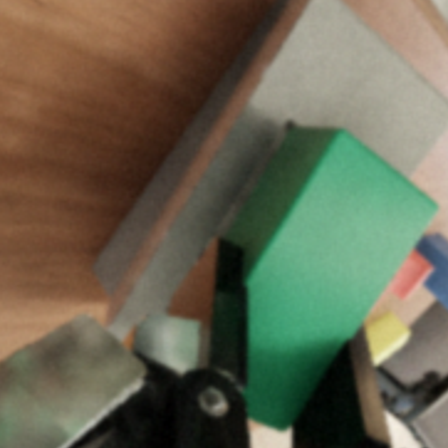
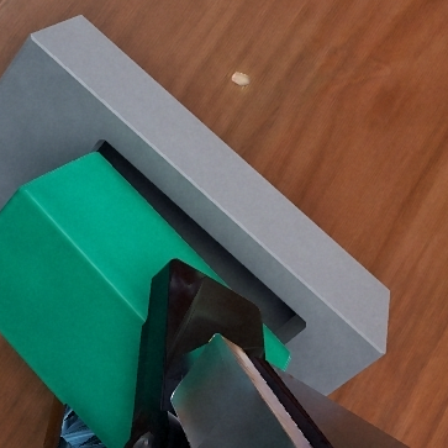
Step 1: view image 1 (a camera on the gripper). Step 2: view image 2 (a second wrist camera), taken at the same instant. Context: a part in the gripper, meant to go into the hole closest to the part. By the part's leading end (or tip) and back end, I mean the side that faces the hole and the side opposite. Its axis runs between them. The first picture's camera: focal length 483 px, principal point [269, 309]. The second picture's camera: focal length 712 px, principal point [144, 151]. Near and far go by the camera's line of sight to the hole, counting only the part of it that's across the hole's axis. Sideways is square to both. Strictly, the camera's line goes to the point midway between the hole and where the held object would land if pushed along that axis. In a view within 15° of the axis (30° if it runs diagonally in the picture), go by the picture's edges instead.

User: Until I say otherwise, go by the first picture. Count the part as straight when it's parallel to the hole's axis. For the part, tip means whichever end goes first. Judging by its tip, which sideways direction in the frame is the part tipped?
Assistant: Left
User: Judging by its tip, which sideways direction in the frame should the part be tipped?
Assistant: Right
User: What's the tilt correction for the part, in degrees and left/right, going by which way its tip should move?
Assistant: 7° right
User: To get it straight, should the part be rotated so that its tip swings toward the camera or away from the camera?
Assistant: Toward the camera
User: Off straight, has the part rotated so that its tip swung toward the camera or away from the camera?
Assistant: Away from the camera
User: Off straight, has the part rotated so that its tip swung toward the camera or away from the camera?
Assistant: Away from the camera
